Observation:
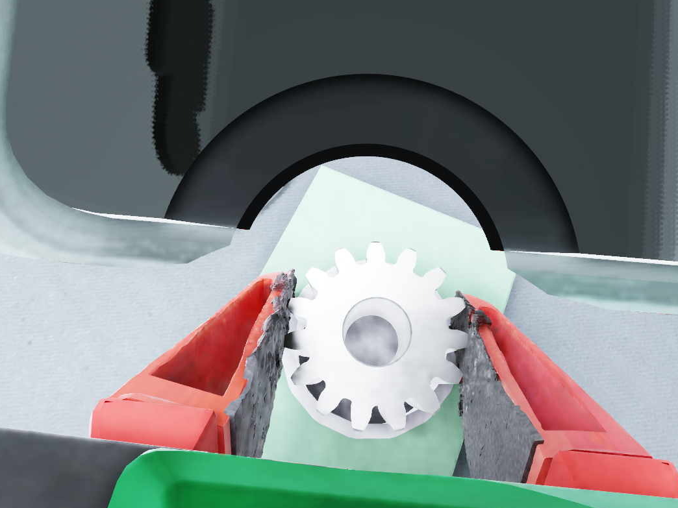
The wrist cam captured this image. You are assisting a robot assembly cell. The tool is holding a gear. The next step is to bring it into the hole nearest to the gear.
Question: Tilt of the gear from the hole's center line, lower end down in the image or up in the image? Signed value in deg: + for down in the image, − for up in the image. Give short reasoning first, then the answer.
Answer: Lower end at (371, 342)
20 mm back along its center line: (375, 334)
If it were straight, that would be at (377, 326)
The difference has a component of 7.7 px down in the image
At about 4.2 px/mm, that's 7.7 / 4.2 = 1.8 mm
Its upper end leans asin(1.8 / 20) = 5° that way, so its lower end points up in the image
So: -5

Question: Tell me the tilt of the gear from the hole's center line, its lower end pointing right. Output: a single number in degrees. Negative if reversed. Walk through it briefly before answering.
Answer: Lower end at (371, 342)
20 mm back along its center line: (375, 334)
If it were straight, that would be at (377, 326)
The difference has a component of 1.7 px left
At about 4.24 px/mm, that's 1.7 / 4.24 = 0.4 mm
Its upper end leans asin(0.4 / 20) = 1° that way, so its lower end points right
So: +1
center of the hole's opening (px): (370, 342)
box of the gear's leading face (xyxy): [295, 268, 446, 421]
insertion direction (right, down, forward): [-0.04, 0.36, 0.93]
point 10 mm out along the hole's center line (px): (373, 335)

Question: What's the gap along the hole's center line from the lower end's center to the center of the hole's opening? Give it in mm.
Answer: Can't tell exactly from nearly end-on: probably 0 to 9 mm. A side view would help.
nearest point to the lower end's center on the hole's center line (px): (371, 341)
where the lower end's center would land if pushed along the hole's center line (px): (370, 343)
